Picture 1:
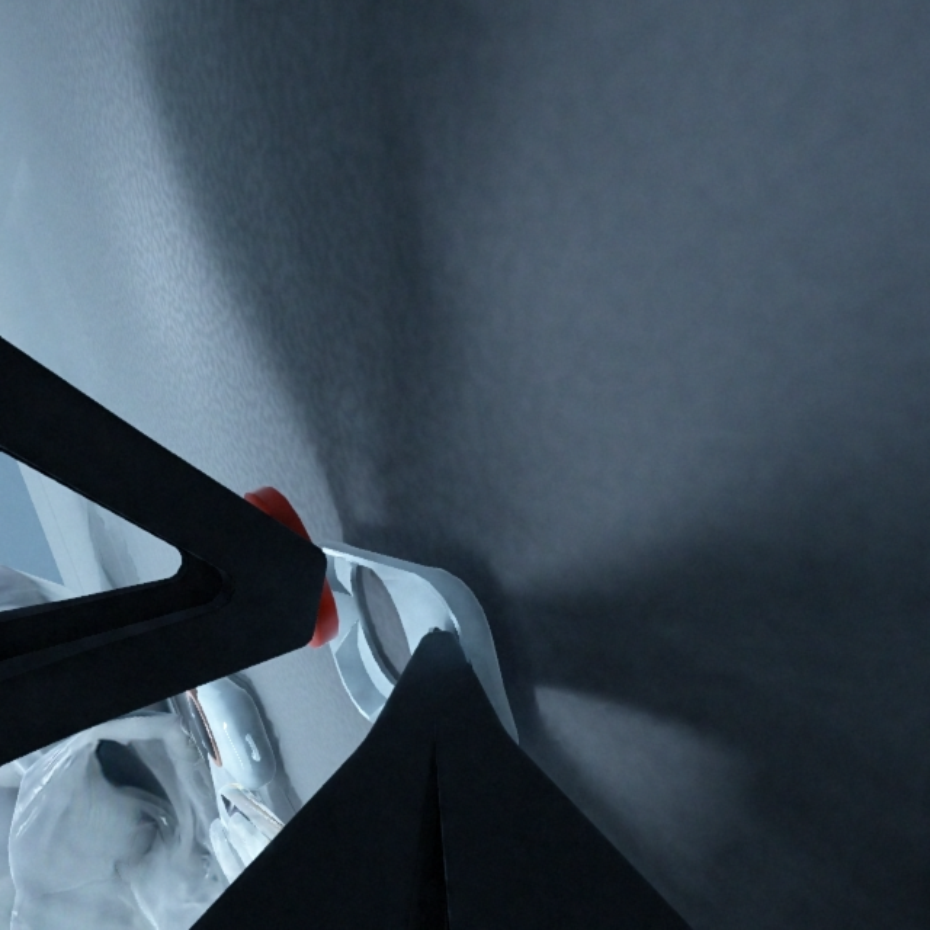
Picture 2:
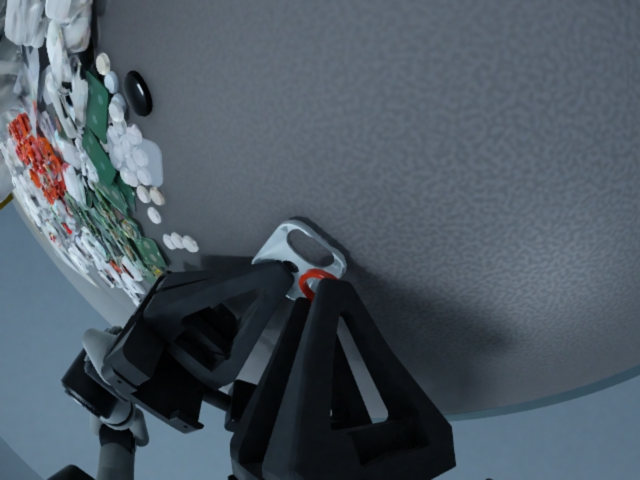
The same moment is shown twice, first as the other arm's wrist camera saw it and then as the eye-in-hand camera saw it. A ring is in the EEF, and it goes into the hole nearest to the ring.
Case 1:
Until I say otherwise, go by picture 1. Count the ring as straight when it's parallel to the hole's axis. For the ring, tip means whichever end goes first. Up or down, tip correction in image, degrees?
Down 3°
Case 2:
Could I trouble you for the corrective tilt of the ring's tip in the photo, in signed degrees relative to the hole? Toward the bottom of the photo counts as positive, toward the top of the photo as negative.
+3°
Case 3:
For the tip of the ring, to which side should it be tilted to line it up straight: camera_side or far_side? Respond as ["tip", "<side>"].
["tip", "far_side"]
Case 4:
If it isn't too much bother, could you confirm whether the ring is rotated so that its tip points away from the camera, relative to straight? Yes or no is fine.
No
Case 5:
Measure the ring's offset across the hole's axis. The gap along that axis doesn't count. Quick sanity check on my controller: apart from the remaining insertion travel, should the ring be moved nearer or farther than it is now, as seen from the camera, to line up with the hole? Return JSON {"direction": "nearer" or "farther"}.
{"direction": "nearer"}
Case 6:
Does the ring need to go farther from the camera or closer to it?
Closer to the camera, by 4 mm.
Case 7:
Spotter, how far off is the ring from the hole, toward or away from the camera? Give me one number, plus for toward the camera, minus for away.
-4 mm
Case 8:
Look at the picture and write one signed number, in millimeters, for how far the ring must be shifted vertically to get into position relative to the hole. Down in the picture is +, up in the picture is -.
+21 mm
